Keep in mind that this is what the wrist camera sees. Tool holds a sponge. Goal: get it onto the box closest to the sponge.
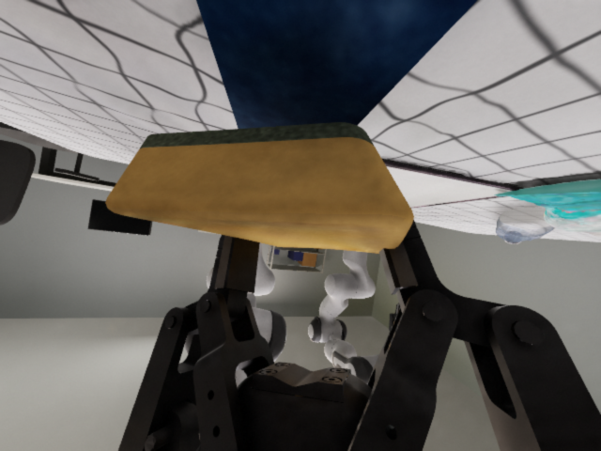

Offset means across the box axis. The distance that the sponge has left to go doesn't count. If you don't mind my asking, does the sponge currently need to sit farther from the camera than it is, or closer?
closer
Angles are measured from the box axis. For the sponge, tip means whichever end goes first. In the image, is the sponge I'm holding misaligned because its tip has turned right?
No
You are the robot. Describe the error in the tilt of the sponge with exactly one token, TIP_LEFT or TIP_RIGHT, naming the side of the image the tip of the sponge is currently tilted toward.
TIP_LEFT
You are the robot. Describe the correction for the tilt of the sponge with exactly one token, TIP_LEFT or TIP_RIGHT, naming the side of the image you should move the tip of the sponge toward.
TIP_RIGHT
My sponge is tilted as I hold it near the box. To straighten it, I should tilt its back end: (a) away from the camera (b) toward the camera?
a
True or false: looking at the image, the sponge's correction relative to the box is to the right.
False
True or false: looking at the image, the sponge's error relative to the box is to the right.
True
